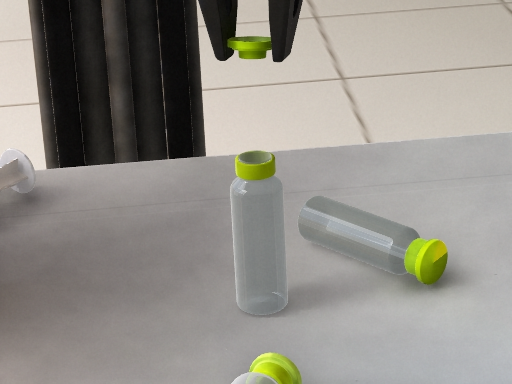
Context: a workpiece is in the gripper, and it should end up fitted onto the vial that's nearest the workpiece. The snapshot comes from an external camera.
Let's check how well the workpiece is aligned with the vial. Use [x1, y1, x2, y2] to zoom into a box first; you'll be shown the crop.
[140, 20, 340, 220]
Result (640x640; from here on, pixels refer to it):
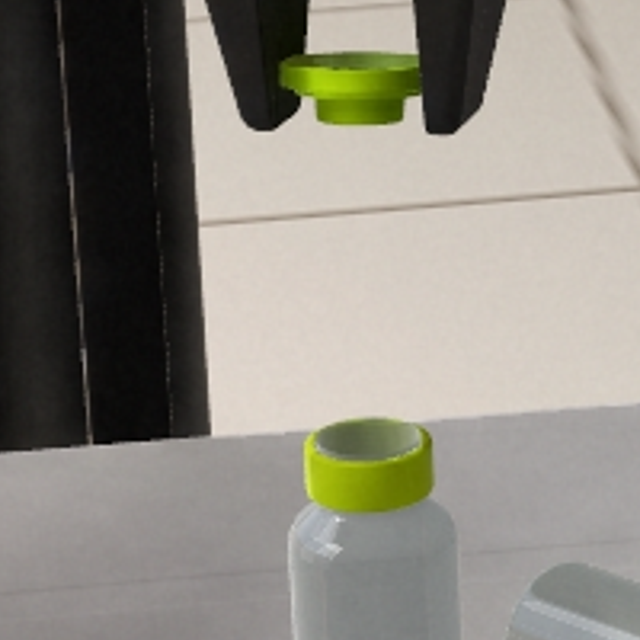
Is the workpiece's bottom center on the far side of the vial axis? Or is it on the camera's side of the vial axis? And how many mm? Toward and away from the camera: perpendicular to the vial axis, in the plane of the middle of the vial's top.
Far side, 2.7 mm
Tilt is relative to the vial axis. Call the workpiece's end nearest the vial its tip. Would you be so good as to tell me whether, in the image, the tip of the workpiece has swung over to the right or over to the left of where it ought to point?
It has swung 2° over to the left.
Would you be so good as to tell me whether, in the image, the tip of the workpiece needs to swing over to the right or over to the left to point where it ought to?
It needs to swing 2° over to the right.
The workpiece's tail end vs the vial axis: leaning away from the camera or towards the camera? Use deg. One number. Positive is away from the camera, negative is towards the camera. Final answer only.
11
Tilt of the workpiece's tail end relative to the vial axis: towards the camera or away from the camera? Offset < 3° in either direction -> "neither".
Away
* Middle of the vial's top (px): x=368, y=439
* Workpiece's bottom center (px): x=360, y=120
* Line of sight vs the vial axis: 68°
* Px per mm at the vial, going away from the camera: 3.4
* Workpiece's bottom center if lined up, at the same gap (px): x=354, y=128
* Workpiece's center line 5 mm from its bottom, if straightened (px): x=358, y=76
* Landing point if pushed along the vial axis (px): x=373, y=430
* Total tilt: 11°
